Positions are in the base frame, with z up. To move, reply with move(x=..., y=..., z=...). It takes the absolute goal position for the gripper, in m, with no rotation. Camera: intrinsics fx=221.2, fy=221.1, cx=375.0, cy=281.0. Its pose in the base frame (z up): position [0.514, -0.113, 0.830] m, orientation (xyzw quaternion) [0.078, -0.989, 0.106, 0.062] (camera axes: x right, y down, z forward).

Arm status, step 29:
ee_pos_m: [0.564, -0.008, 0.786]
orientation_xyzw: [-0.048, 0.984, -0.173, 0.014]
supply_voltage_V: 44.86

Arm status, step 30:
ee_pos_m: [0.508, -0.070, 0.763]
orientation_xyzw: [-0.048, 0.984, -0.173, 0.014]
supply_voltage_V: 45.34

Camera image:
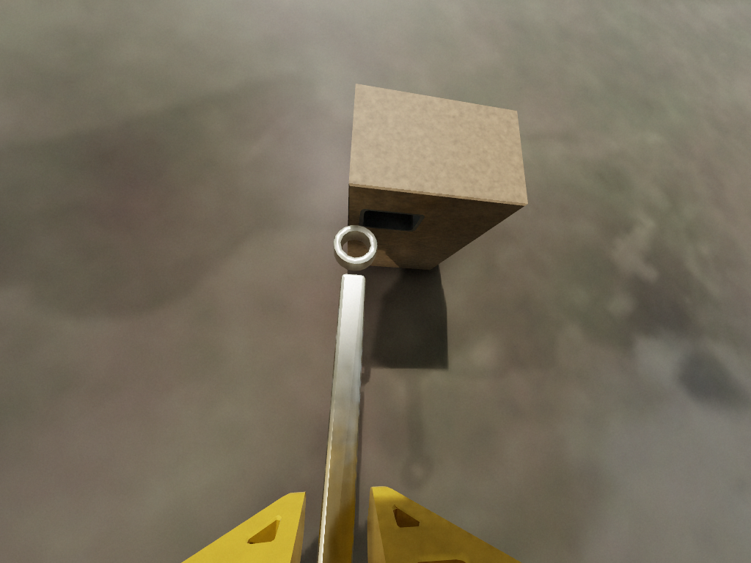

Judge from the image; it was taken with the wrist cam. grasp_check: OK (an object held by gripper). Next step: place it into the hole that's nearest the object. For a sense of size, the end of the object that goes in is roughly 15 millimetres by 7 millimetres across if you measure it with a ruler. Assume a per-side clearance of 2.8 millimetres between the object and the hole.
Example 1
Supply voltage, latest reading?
45.34 V

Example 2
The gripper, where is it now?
[0.508, -0.070, 0.763]

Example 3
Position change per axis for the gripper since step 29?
[-0.056, -0.062, -0.023]
